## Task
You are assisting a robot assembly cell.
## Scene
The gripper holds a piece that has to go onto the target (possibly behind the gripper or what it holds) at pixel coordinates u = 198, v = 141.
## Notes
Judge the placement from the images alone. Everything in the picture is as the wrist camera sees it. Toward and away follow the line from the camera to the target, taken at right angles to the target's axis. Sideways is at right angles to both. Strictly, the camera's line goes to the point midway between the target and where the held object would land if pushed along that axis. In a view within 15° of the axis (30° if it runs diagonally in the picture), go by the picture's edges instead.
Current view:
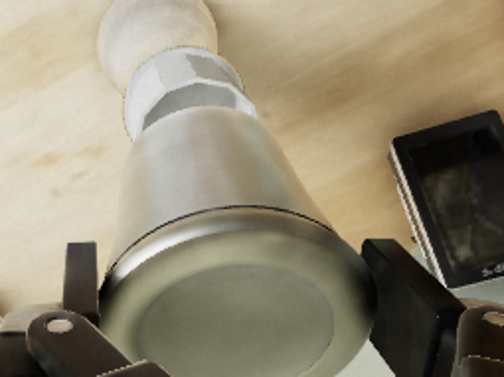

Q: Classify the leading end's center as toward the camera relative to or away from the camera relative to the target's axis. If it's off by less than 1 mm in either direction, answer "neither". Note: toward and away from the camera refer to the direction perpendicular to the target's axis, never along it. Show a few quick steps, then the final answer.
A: Leading end at [201, 176], target at [198, 141]
Gap along the axis ≈ 28.9 mm
Pushed straight on, it lands at [189, 145]
Its miss has a component of 0.2 px away from the camera
Scale that way ≈ 2.82 px/mm
Offset = 0.2 / 2.82 = 0.1 mm
=> neither
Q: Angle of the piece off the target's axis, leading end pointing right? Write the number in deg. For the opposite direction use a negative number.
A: +6
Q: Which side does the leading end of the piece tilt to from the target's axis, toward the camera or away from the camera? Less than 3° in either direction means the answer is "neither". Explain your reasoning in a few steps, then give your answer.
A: If it were straight, the piece would be seen about 23° from end-on
It's seen about 36° from end-on
Its back end leans 36 - 23 = 13° away from the camera, so its leading end points toward the camera
=> Toward
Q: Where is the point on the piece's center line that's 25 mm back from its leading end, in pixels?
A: [212, 230]
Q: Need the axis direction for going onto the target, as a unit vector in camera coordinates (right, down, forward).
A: [0.01, -0.44, 0.90]
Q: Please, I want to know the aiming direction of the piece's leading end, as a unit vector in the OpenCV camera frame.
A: [0.01, -0.65, 0.76]
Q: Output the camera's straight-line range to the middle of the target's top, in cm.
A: 23.8 cm
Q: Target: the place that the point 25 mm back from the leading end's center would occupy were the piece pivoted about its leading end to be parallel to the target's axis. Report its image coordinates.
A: [215, 210]
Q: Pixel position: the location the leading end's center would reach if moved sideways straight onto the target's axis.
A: [211, 171]
